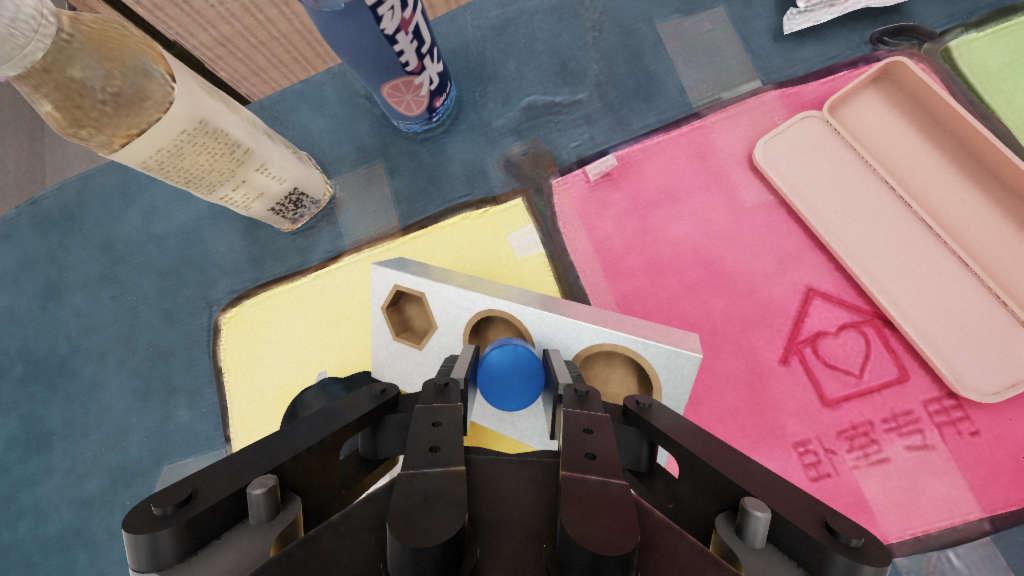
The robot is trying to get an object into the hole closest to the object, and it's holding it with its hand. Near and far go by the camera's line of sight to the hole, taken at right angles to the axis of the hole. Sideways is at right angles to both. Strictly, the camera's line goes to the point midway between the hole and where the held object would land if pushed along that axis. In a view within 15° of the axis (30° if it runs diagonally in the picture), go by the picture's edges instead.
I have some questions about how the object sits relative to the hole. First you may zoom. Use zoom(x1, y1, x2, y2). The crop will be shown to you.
zoom(420, 310, 590, 480)
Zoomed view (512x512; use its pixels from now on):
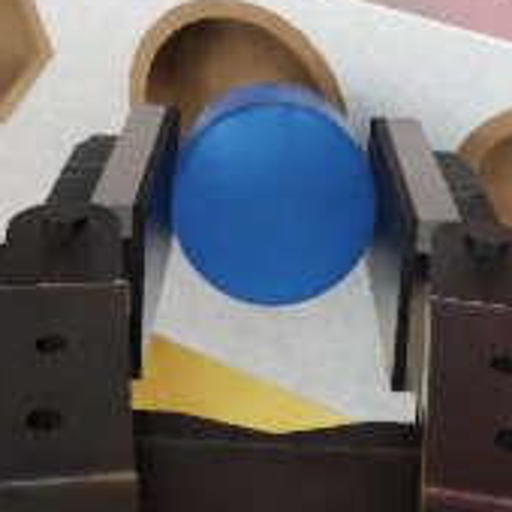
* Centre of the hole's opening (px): [234, 115]
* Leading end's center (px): [271, 177]
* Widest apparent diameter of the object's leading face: 193 px
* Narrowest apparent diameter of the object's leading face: 190 px
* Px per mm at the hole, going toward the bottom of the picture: 6.0
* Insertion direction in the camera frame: [0.41, -0.23, 0.88]
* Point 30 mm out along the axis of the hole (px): [138, 198]
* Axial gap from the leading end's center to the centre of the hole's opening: 9.0 mm
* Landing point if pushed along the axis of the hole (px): [294, 153]
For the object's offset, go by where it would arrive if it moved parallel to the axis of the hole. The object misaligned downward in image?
Yes
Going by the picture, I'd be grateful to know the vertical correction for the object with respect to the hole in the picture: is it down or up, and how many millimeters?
Up, 11.4 mm
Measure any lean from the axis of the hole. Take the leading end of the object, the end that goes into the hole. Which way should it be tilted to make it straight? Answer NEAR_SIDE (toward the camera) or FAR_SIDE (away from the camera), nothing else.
NEAR_SIDE
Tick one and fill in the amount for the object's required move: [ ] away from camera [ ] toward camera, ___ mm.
Away from camera, 3.7 mm
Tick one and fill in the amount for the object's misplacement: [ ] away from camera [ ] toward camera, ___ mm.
Toward camera, 3.7 mm
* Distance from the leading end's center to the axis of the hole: 12.0 mm
